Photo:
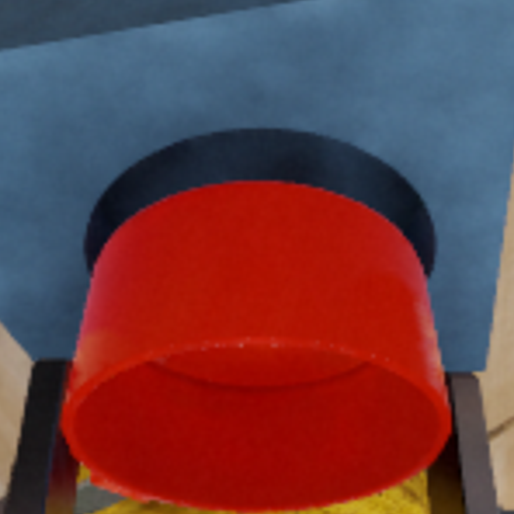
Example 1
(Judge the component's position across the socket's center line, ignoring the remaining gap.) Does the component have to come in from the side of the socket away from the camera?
Yes
